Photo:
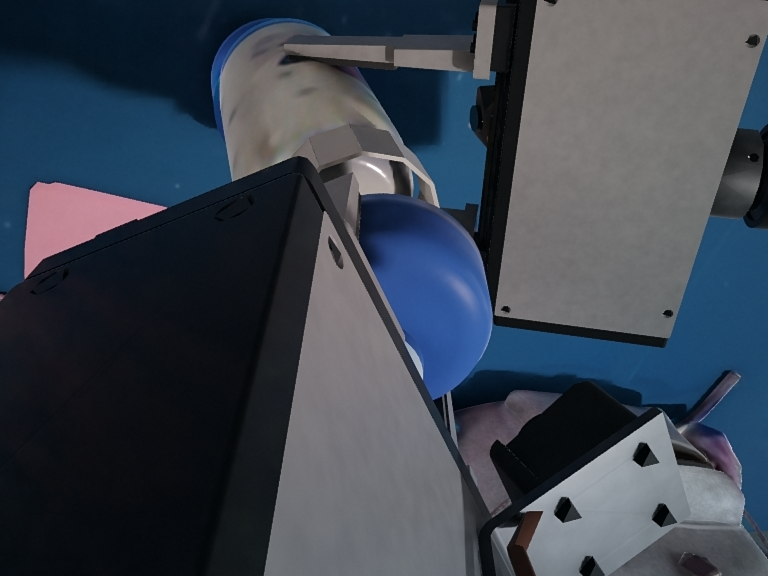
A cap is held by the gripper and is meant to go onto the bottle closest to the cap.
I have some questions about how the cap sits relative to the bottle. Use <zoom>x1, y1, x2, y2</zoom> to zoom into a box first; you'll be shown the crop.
<zoom>210, 80, 530, 400</zoom>
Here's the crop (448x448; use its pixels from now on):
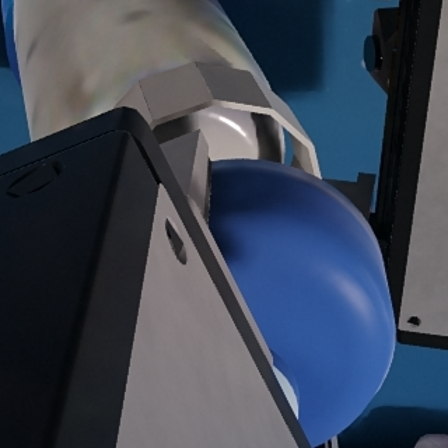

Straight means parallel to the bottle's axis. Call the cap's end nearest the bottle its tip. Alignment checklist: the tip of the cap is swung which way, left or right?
right

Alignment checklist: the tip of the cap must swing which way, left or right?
left

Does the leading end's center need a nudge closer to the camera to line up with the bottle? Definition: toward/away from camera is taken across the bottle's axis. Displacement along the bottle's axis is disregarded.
yes

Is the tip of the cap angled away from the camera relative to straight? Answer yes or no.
yes
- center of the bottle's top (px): (214, 207)
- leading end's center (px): (243, 284)
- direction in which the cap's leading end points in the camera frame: [0.03, -0.57, 0.82]
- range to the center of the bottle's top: 23.4 cm
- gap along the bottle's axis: 29.0 mm
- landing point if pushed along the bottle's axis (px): (215, 215)
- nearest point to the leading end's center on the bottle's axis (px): (242, 275)
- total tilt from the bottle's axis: 15 degrees
